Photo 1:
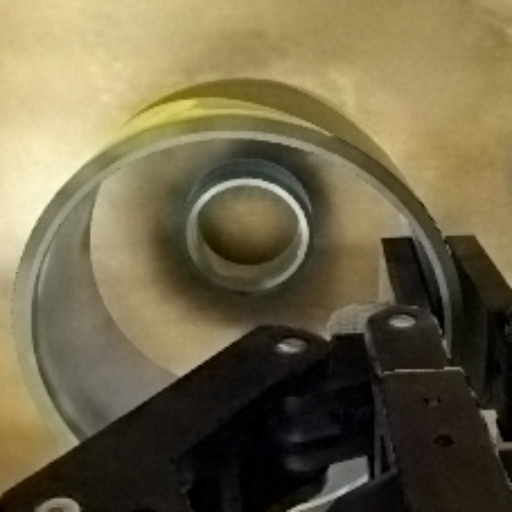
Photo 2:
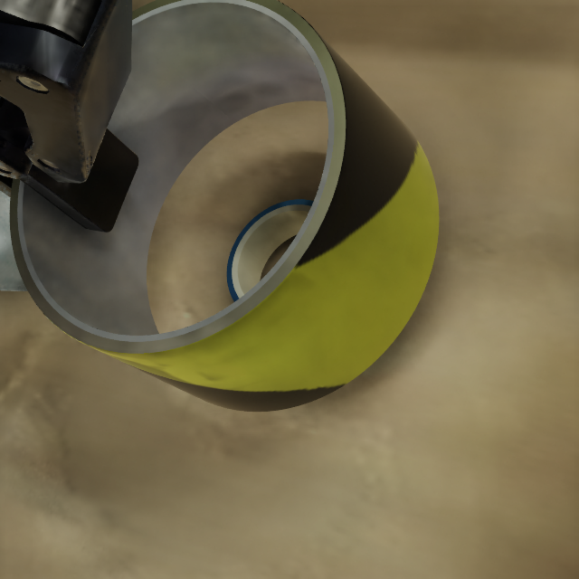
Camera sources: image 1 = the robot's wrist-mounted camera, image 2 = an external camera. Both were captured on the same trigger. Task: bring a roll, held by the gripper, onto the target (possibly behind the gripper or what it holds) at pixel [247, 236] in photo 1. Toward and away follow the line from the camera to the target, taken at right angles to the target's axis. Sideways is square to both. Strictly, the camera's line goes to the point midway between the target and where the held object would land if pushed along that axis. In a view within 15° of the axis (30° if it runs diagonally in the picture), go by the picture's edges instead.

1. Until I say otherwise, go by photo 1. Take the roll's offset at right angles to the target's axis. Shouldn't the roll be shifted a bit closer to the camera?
Yes

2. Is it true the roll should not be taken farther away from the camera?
Yes

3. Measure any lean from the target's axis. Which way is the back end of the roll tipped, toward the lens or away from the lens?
Toward the lens

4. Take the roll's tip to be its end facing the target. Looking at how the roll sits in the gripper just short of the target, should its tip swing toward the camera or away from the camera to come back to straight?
Its tip should swing 5° toward the camera.

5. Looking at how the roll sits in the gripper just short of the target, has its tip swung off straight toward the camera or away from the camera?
Its tip has swung 5° away from the camera.
